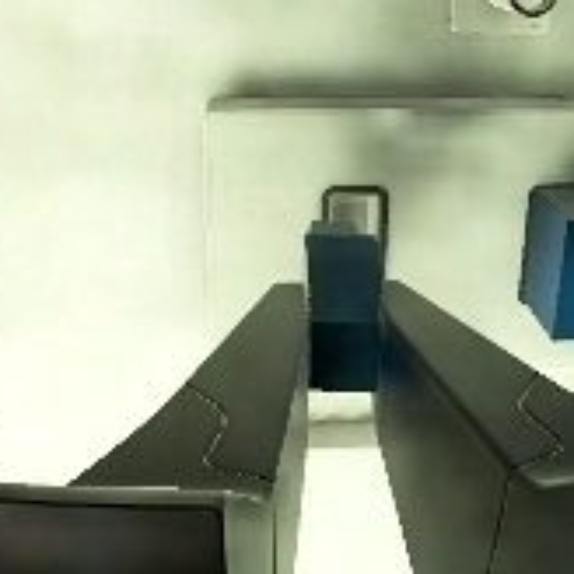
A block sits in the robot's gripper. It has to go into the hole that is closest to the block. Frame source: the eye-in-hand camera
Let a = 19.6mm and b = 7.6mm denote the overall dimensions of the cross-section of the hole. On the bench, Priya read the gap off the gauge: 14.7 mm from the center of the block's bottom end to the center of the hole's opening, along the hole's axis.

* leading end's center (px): [328, 278]
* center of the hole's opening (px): [353, 251]
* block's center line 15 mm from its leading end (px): [338, 321]
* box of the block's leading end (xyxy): [303, 220, 355, 333]
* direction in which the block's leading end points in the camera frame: [-0.03, -0.28, 0.96]
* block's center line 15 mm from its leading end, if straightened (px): [337, 324]
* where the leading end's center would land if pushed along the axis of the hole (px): [321, 242]

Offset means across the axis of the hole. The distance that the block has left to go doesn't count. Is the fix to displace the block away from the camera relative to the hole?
Yes

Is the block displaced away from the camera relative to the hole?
No

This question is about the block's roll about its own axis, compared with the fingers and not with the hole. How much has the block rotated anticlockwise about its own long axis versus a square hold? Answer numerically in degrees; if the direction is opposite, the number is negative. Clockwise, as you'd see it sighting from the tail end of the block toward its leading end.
-3

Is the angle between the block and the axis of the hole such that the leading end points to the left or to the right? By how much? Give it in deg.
0°

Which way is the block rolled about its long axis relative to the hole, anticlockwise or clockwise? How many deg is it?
3° clockwise
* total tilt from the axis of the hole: 2°
